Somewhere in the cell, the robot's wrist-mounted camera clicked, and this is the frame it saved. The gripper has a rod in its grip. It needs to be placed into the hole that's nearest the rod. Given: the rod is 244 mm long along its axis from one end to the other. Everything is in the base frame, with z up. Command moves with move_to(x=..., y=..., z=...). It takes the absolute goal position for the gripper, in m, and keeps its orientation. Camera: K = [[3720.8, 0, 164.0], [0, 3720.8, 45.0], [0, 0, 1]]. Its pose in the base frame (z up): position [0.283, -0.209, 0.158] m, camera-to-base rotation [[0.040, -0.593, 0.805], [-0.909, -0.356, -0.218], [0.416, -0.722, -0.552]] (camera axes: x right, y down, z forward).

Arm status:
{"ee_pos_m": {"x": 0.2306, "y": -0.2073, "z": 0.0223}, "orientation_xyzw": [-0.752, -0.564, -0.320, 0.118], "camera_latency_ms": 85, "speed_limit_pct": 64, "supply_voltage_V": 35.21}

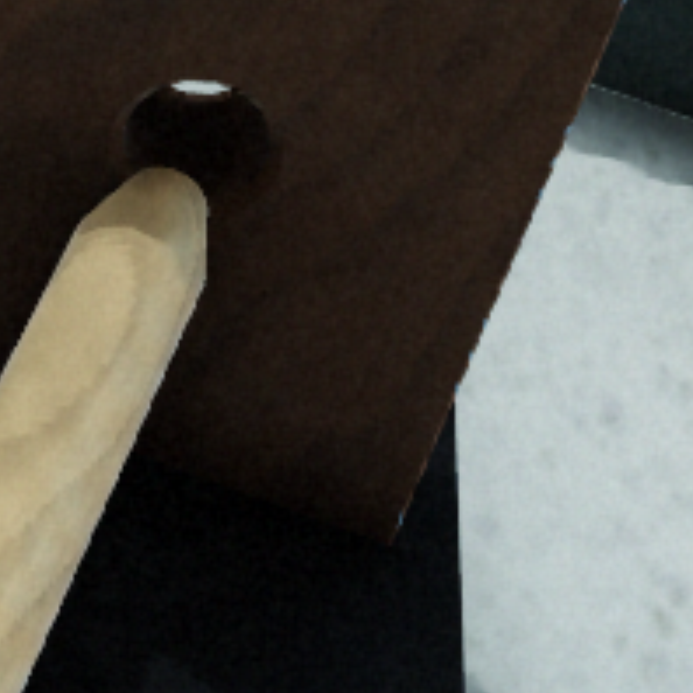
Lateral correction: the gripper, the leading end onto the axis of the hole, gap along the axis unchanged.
move_to(x=0.2306, y=-0.2078, z=0.0253)
